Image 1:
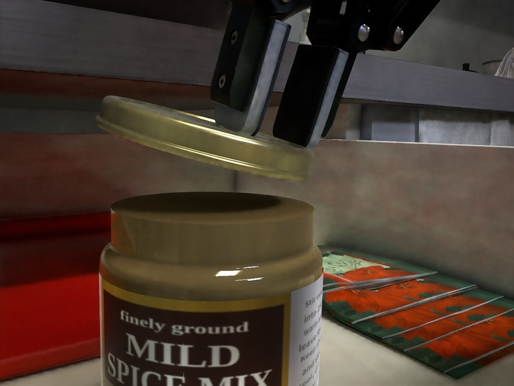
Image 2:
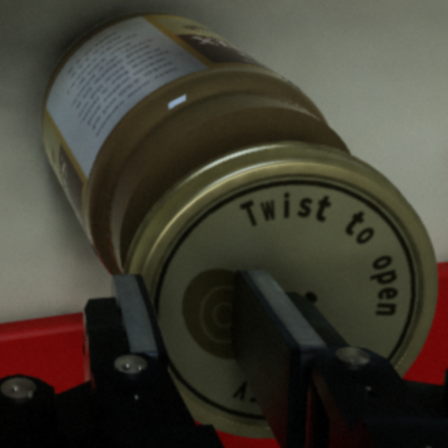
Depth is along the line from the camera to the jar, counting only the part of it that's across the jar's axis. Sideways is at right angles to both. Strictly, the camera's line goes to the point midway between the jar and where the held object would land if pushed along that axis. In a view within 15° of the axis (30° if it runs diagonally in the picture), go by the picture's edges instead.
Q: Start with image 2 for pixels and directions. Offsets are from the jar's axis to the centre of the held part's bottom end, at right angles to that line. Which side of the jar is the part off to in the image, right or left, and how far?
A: Left, 4.3 mm
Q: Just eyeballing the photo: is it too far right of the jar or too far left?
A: It's too far left.
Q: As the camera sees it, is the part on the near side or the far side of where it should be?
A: the far side
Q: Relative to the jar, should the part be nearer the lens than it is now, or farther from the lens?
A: Nearer
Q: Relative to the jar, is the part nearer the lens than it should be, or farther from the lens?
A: Farther
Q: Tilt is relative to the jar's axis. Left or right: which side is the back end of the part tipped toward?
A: Left
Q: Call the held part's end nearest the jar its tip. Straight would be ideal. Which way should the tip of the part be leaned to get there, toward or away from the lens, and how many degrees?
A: Toward the lens, 14°
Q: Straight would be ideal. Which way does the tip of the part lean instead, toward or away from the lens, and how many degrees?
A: Away from the lens, 14°
